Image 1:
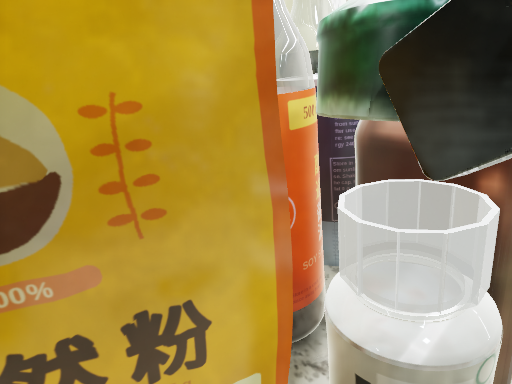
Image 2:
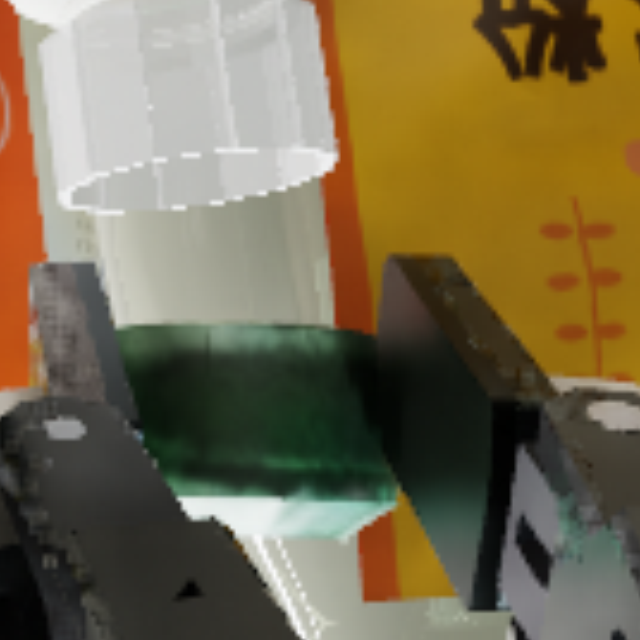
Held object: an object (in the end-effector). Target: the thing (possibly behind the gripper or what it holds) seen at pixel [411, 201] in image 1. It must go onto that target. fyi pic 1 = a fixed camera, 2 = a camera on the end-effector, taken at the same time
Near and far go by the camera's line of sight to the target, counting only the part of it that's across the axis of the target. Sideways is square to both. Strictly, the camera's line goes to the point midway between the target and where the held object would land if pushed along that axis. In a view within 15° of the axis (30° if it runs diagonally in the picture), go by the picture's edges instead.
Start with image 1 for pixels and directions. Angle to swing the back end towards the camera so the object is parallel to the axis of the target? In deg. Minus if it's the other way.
6

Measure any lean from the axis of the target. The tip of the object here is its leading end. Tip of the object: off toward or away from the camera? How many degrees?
Toward, 6°

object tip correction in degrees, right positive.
4

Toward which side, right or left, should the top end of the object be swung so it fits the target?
left

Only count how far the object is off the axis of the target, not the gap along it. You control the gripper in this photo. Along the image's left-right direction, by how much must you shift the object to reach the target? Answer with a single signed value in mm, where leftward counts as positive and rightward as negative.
-1.6 mm

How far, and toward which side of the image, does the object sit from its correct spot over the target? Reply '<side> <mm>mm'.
left 1.6mm
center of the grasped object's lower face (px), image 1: (407, 117)
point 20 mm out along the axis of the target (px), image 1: (415, 113)
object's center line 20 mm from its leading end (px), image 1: (418, 16)
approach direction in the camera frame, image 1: [0.10, 0.94, 0.32]
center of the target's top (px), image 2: (194, 182)
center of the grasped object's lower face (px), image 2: (217, 341)
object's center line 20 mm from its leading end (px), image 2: (220, 510)
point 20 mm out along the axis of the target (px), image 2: (216, 346)
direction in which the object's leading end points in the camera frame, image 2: [0.01, -0.99, 0.15]
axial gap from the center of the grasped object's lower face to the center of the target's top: 19.2 mm
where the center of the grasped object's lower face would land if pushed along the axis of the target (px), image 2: (196, 184)
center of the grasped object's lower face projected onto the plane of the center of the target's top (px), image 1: (404, 200)
